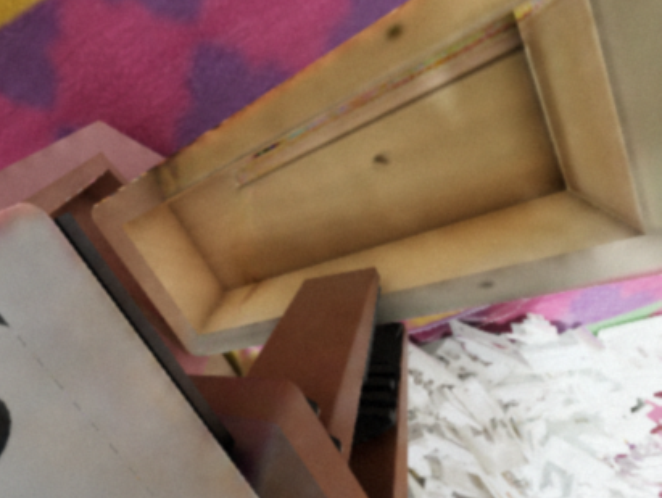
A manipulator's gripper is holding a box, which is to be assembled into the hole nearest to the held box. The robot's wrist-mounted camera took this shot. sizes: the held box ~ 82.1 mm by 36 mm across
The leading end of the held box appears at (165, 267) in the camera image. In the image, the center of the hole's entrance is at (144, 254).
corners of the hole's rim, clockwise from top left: (45, 214), (108, 169), (211, 280), (180, 339)
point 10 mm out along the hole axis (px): (156, 249)
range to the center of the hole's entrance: 16.4 cm
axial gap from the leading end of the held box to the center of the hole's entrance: 12.1 mm
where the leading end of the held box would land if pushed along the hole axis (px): (150, 272)
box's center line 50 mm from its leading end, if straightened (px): (242, 238)
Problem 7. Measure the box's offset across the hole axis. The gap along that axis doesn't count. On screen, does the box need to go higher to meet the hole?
Yes
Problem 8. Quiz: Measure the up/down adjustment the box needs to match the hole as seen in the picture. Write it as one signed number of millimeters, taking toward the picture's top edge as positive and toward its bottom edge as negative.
+9.9 mm
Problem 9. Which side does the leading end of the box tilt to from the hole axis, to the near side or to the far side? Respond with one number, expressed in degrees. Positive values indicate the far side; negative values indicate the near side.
-5
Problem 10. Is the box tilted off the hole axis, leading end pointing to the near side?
yes
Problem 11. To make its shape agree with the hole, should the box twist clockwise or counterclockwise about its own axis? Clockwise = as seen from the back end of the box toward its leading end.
counterclockwise
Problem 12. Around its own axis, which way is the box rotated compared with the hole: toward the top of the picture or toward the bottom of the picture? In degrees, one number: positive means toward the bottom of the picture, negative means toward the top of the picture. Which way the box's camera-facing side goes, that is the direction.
-10
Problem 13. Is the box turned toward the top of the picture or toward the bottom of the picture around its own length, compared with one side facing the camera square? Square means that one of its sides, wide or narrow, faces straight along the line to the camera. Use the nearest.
down
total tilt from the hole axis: 5°
